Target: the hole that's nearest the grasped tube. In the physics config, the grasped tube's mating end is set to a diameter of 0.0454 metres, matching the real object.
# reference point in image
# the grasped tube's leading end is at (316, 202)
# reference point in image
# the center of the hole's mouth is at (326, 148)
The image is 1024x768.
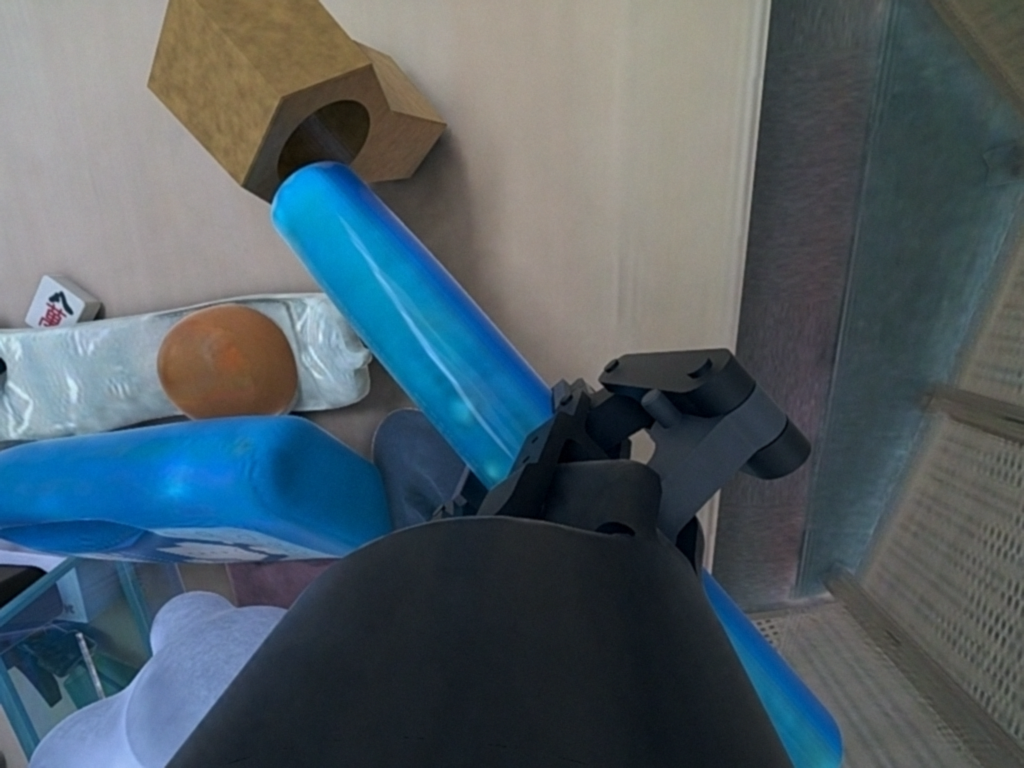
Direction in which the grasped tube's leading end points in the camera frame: [-0.65, -0.75, 0.12]
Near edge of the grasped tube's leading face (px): (288, 174)
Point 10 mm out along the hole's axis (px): (342, 167)
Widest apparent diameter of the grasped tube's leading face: 97 px
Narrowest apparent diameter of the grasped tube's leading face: 70 px
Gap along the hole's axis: 11.5 mm
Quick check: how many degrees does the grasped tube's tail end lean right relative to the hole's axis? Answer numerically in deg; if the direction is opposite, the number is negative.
-1
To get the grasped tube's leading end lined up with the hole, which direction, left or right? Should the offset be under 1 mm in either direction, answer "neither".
Right
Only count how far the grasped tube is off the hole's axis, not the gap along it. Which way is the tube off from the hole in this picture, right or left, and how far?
Left, 19.0 mm
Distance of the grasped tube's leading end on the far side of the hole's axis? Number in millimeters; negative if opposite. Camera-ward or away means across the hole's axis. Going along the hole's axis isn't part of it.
4.8
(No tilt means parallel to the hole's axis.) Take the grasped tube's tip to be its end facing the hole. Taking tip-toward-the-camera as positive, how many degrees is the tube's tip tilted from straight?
-14 degrees
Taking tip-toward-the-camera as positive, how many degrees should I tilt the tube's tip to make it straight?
14 degrees
